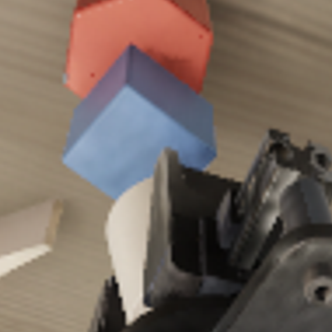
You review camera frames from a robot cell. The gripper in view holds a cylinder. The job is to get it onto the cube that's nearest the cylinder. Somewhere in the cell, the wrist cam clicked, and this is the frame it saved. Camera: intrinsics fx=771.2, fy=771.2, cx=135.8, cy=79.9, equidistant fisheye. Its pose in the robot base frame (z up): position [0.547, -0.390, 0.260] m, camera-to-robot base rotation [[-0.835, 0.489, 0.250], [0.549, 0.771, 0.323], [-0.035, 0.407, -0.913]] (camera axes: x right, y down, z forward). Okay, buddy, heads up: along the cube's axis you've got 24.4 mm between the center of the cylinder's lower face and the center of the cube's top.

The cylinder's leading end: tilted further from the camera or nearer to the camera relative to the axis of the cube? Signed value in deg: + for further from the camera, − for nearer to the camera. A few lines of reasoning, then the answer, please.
Leading end at (170, 225)
10 mm back along its center line: (180, 254)
If it were straight, that would be at (170, 251)
The difference has a component of 3.1 px further from the camera
At about 3.71 px/mm, that's 3.1 / 3.71 = 0.8 mm
Its tail end leans asin(0.8 / 10) = 5° that way, so its leading end points nearer to the camera
Answer: -5
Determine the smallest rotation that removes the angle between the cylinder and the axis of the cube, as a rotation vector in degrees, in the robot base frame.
[11, 8, 0]
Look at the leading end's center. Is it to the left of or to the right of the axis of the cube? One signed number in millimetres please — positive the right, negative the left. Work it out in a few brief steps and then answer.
Leading end at (170, 225), cube at (139, 159)
Gap along the axis ≈ 24.4 mm
Pushed straight on, it lands at (169, 170)
Its miss has a component of 30.8 px to the right
Scale that way ≈ 3.98 px/mm
Offset = 30.8 / 3.98 = 7.7 mm
Answer: +7.7
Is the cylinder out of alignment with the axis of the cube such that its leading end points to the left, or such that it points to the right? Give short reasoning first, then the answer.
Leading end at (170, 225)
10 mm back along its center line: (180, 254)
If it were straight, that would be at (170, 251)
The difference has a component of 10.5 px to the right
At about 4.67 px/mm, that's 10.5 / 4.67 = 2.2 mm
Its tail end leans asin(2.2 / 10) = 13° that way, so its leading end points to the left
Answer: Left
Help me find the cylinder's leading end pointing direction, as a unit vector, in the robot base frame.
[0.14, -0.20, -0.97]
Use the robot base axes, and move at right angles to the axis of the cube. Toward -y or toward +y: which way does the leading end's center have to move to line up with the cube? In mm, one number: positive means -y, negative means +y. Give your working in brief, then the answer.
Move to the right ≈ -7.7 mm, along [-0.83, 0.56, 0.00]
Move further from the camera ≈ -2.8 mm, along [0.56, 0.83, 0.00]
y: -7.7 × 0.56 + -2.8 × 0.83 = -6.6 mm
Answer: +6.6
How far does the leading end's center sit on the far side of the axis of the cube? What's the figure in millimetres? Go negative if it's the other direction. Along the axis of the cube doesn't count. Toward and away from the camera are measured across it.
+2.8
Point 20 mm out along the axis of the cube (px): (136, 203)
